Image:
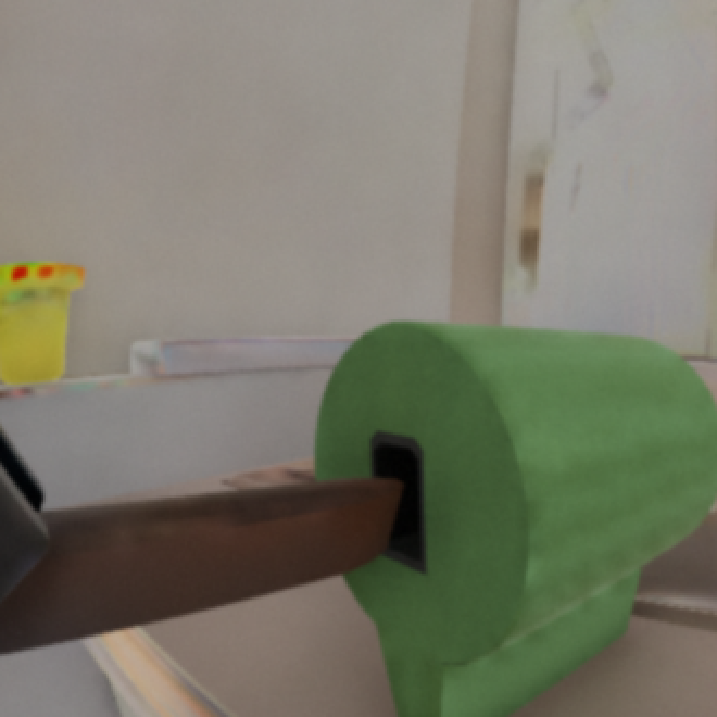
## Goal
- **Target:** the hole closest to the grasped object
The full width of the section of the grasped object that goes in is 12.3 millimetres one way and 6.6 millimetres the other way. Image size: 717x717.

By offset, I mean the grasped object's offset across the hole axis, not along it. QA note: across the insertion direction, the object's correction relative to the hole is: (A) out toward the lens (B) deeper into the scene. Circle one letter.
B
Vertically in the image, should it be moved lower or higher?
Higher
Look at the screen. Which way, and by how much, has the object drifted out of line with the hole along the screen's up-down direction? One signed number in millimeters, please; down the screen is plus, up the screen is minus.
+1.9 mm
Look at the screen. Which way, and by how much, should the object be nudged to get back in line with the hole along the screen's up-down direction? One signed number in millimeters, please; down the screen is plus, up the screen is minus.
-1.9 mm
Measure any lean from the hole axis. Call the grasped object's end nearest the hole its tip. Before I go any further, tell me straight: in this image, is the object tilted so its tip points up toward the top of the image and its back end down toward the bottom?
No
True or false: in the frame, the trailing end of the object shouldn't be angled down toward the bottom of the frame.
False
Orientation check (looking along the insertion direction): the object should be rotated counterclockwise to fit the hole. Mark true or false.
True
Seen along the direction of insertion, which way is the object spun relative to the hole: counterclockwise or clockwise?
It's spun clockwise.
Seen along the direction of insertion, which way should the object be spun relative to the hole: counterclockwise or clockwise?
It should be spun counterclockwise.
